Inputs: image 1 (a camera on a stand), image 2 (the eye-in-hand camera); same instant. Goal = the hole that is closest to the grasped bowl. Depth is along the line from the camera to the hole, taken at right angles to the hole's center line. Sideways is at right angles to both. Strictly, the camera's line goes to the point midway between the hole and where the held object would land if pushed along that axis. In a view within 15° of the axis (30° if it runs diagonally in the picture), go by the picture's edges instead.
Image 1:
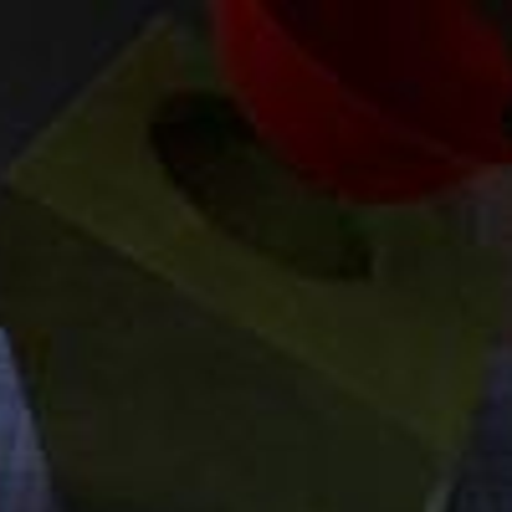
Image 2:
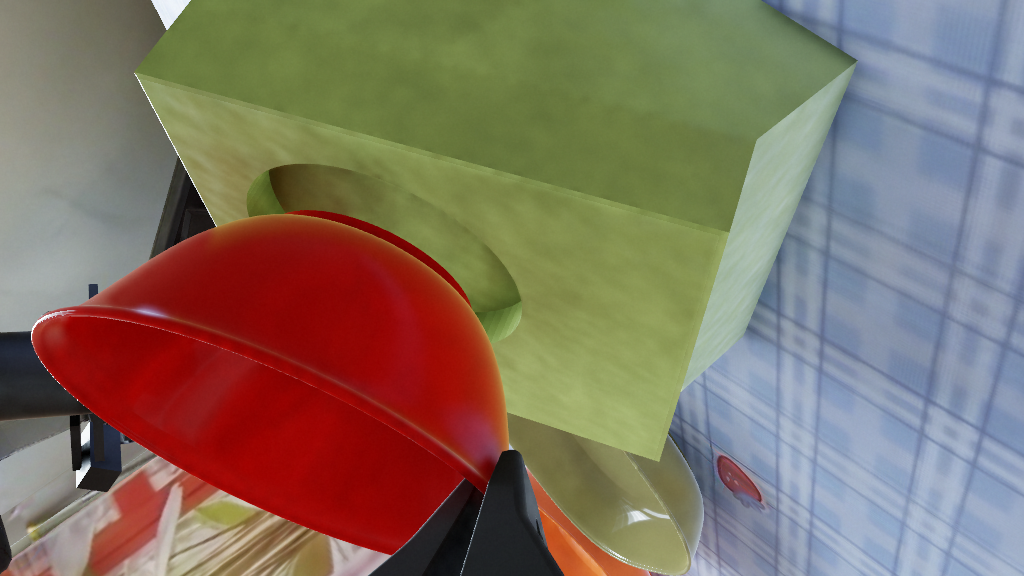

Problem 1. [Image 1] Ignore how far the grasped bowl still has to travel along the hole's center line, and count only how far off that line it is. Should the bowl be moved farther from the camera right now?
No

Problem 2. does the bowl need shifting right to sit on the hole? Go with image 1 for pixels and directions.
no

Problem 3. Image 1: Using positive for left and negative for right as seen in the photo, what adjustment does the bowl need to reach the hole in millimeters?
+6.1 mm

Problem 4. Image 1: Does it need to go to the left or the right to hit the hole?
left
